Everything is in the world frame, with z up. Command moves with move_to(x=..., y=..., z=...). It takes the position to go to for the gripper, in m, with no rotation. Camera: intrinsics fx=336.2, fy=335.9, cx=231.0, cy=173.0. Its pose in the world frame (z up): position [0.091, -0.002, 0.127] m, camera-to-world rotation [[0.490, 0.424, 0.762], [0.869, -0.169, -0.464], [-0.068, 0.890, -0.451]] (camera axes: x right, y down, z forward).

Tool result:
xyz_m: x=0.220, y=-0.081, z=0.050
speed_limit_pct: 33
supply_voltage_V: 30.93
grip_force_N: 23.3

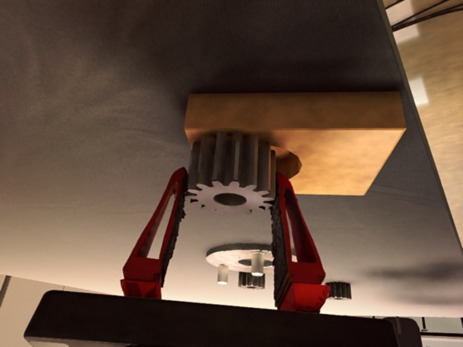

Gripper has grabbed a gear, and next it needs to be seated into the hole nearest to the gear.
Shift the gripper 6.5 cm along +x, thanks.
move_to(x=0.285, y=-0.081, z=0.050)

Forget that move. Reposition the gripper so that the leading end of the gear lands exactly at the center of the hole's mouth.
move_to(x=0.239, y=-0.075, z=0.049)

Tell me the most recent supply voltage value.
30.93 V
